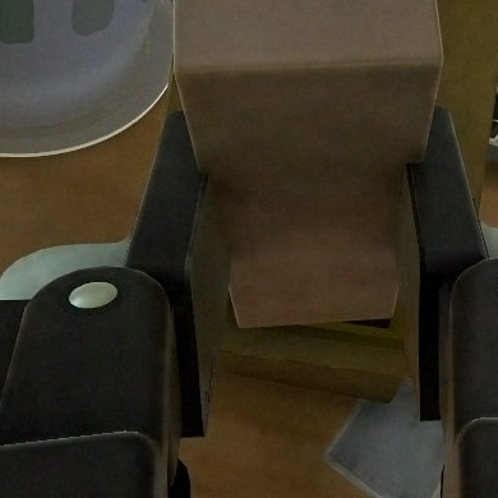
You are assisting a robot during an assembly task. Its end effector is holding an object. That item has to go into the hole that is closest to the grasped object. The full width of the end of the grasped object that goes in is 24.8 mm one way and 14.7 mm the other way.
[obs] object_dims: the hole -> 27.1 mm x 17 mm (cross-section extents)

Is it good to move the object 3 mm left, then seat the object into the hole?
No. That move goes the wrong way. Tilt the object's tail end 21.2° down in the image, pivoting on its leading end. Twist it 12.3° clockwise, as seen from its tail end. Move the object 3 mm right. Then guide it straight in.
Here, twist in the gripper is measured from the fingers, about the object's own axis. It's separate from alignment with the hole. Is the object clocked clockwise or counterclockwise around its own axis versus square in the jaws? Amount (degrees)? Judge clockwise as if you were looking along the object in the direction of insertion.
Counterclockwise, 2.5°
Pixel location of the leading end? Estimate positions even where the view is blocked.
[313, 281]
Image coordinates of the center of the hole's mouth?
[332, 278]
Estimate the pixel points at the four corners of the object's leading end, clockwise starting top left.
[235, 244], [386, 235], [393, 319], [238, 329]
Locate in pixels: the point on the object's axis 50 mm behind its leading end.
[309, 131]
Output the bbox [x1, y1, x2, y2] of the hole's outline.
[243, 216, 418, 340]
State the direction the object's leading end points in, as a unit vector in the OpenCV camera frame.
[-0.07, 0.41, 0.91]
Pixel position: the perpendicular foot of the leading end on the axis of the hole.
[332, 278]
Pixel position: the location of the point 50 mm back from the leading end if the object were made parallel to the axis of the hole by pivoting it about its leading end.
[315, 286]
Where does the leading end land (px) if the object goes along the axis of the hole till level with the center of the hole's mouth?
[313, 281]
